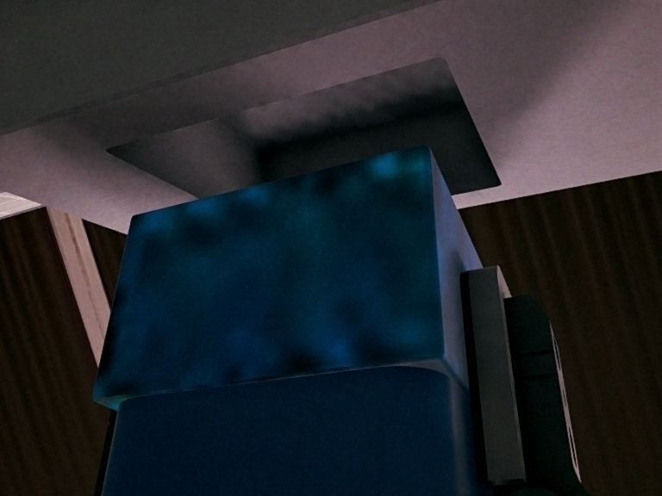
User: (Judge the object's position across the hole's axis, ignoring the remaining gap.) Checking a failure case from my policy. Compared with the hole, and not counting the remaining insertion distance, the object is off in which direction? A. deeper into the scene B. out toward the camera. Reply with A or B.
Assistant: A
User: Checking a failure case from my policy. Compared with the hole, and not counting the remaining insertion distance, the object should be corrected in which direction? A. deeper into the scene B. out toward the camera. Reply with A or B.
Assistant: B
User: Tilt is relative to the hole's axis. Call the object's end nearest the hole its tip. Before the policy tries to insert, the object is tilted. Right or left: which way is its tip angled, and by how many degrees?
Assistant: Right, 5 degrees
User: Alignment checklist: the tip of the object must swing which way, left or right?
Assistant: left
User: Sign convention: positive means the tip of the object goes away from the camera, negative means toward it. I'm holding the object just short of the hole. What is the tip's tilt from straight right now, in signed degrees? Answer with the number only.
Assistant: 16
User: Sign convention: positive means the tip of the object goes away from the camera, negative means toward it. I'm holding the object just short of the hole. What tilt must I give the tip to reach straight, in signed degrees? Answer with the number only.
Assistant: -16
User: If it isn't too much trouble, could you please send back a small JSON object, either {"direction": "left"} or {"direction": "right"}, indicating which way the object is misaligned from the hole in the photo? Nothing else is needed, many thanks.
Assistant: {"direction": "left"}
